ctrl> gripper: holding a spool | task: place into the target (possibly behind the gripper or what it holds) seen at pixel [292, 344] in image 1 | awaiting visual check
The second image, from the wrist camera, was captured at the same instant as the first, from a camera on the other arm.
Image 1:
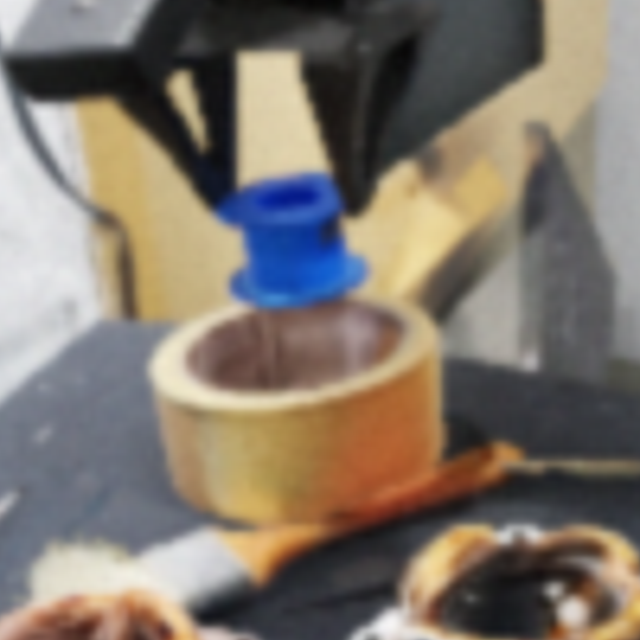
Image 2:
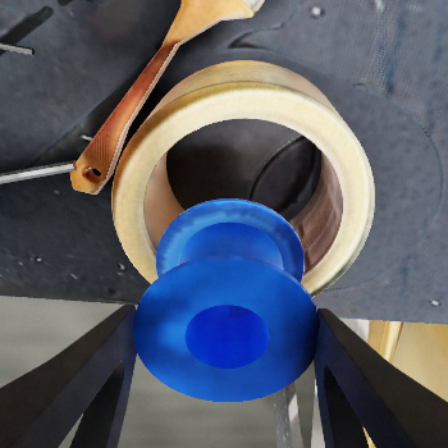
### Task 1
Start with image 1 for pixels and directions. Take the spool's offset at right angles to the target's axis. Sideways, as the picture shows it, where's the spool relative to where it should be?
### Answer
Too far right

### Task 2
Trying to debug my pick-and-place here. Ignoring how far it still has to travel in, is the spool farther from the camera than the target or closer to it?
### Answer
Farther
